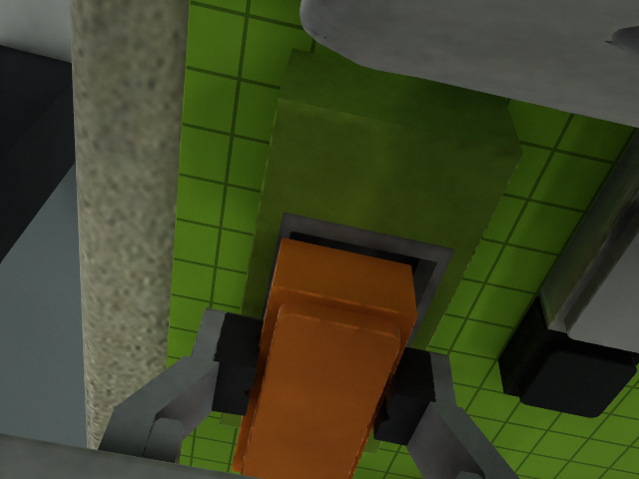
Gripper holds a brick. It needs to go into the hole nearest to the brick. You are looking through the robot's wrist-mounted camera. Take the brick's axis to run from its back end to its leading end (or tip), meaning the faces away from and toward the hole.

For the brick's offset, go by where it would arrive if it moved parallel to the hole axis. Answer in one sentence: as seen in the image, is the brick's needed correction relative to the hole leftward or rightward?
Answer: Its needed correction is rightward.
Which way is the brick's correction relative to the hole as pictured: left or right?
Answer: Right
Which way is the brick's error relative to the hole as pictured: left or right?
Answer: Left
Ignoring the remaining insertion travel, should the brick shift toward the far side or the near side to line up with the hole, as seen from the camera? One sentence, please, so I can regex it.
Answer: It should shift toward the far side.
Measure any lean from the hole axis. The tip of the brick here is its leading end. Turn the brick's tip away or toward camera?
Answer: toward
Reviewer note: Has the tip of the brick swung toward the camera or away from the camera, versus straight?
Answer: The tip has swung 6.3° away from the camera.
